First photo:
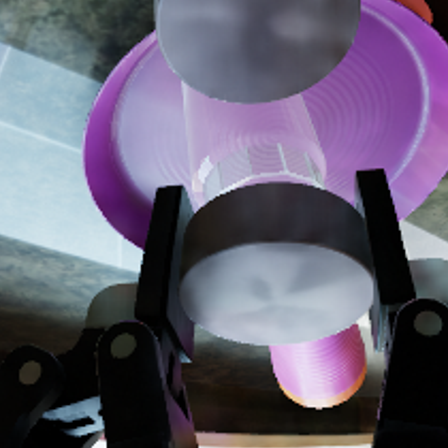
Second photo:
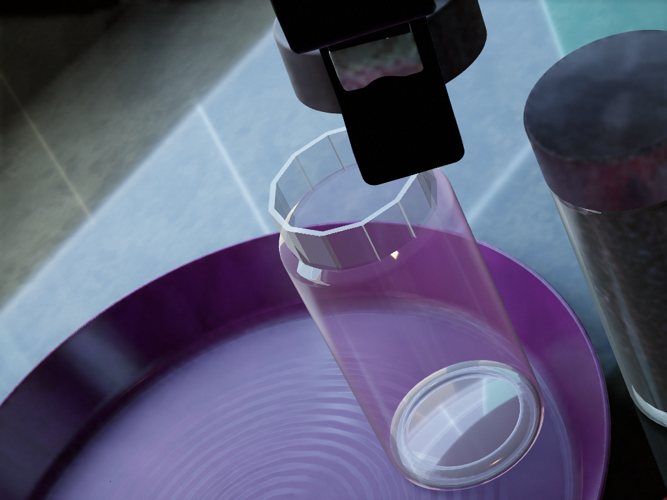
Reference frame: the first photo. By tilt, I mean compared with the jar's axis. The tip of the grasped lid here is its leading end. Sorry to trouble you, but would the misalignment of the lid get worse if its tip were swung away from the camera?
Yes
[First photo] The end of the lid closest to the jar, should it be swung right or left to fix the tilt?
It should be swung left.
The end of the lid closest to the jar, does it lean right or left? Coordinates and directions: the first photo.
It leans right.
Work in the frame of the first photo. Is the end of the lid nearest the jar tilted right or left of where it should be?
right
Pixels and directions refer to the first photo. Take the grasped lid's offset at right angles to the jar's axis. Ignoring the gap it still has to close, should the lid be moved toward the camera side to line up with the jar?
No
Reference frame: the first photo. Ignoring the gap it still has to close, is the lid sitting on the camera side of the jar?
Yes
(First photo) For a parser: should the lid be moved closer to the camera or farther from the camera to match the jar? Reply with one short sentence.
It should be moved farther from the camera.
